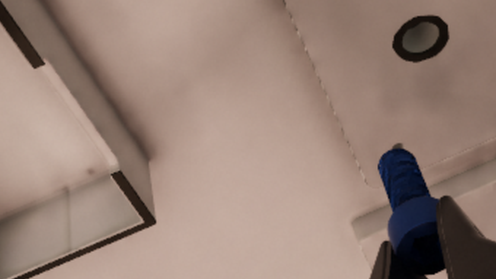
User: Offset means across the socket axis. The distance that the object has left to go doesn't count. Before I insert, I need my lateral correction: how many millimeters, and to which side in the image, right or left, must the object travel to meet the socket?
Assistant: 17 mm, right

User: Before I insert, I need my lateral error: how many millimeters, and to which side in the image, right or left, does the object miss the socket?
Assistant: 17 mm, left

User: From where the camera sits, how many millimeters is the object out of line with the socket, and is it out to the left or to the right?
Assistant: 17 mm, to the left

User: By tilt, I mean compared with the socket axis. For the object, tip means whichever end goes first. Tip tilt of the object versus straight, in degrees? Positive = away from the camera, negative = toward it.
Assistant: +10°

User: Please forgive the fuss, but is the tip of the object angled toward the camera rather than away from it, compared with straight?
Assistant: No

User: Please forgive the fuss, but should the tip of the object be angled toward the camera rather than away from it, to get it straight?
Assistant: Yes

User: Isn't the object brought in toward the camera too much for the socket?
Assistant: No
